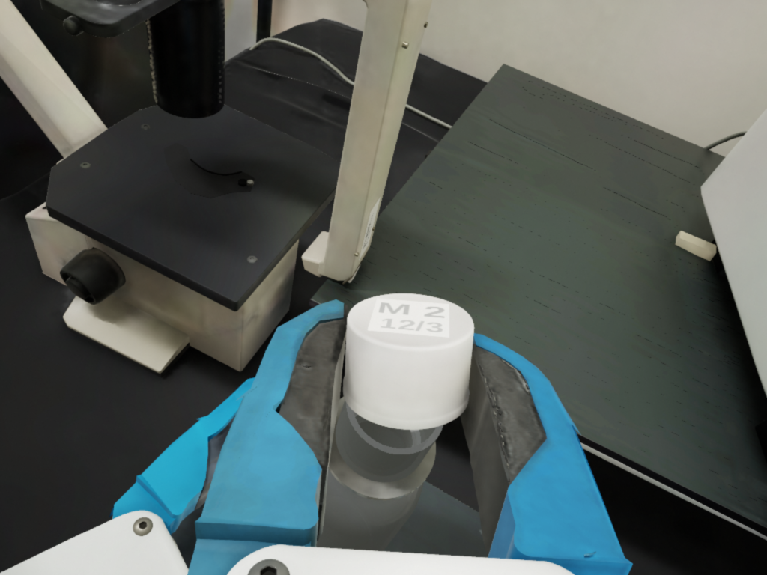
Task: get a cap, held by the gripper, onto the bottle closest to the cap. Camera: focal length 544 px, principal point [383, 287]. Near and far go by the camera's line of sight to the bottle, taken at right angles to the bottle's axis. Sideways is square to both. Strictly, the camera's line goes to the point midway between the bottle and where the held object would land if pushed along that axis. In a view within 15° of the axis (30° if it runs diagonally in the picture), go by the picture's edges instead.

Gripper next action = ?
Tilt the cap's top 19° to the right and 21° toward the viewer, pivoting on its lower end. Then guide it straight on.
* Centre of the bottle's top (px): [396, 406]
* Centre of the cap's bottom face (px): [405, 390]
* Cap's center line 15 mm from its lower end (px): [408, 350]
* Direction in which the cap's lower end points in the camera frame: [-0.04, 0.92, 0.38]
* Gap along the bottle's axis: 11.2 mm
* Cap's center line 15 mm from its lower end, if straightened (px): [417, 366]
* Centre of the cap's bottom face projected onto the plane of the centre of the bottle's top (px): [397, 406]
